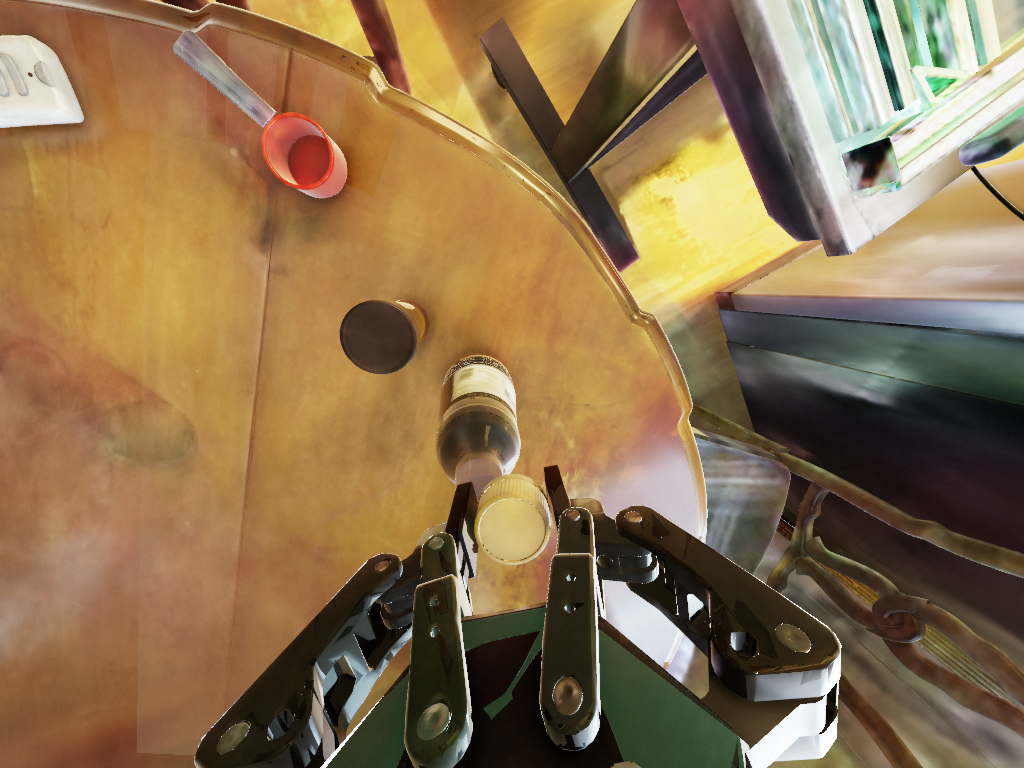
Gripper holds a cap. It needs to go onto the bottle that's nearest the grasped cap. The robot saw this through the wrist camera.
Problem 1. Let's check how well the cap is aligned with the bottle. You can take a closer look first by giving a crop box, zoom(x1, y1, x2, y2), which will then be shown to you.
zoom(400, 400, 580, 580)
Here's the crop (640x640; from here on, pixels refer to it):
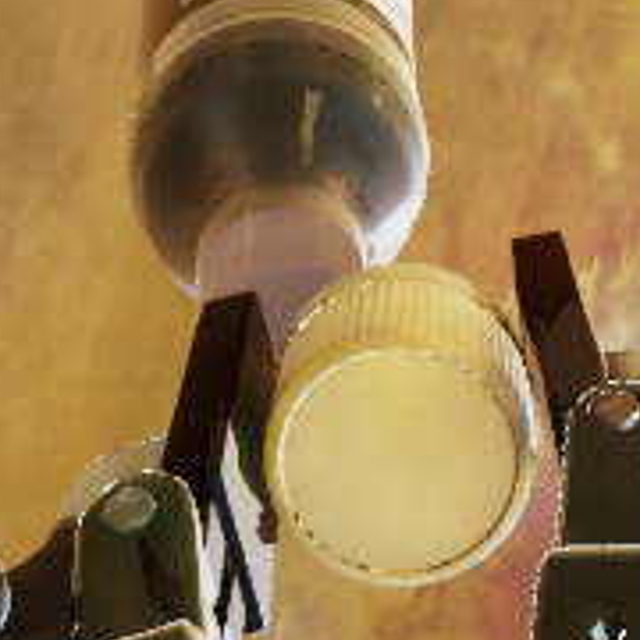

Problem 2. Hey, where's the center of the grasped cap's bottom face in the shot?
(401, 383)

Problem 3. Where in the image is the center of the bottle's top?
(293, 346)

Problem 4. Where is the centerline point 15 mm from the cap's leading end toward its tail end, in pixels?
(401, 445)

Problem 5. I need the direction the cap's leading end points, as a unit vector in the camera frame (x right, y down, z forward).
[0.01, -0.14, 0.99]

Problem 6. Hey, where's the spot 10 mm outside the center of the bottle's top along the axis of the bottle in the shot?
(295, 390)

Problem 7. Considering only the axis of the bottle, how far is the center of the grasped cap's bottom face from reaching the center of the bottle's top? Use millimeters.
10 mm

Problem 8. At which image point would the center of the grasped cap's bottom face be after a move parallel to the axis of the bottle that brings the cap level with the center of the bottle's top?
(394, 338)

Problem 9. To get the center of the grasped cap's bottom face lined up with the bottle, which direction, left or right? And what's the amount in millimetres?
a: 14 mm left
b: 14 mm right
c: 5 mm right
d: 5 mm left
a

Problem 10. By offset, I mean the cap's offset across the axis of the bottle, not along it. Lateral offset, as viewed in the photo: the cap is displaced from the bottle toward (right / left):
Right

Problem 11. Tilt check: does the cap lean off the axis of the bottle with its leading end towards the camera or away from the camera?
away

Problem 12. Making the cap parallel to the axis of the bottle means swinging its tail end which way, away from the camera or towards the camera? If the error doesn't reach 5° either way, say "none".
away

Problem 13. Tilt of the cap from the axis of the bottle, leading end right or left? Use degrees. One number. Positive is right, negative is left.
+5.7

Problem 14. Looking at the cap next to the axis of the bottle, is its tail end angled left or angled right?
left
